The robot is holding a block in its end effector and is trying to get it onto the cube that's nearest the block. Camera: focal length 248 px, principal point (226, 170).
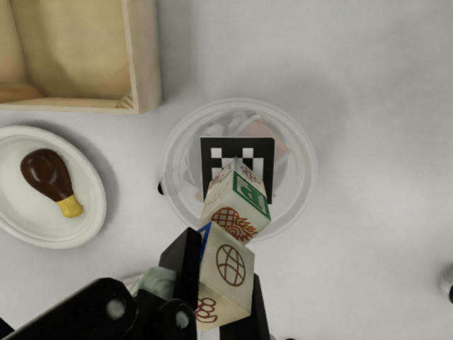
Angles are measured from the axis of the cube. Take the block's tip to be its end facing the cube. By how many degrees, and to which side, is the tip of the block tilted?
4° to the right
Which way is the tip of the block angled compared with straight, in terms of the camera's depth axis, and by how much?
Toward the camera, 14°
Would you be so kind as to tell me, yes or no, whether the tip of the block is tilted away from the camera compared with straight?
No
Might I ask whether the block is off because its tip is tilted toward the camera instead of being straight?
Yes
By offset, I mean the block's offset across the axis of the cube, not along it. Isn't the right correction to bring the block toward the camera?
Yes
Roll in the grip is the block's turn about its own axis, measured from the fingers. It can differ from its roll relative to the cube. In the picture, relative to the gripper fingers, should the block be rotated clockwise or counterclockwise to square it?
It should be rotated counterclockwise.
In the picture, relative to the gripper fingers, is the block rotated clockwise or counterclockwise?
It's rotated clockwise.
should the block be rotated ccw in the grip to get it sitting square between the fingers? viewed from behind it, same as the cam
yes
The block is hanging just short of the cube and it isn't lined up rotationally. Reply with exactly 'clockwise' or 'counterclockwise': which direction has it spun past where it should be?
clockwise
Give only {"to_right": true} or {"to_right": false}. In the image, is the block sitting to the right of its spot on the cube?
{"to_right": false}
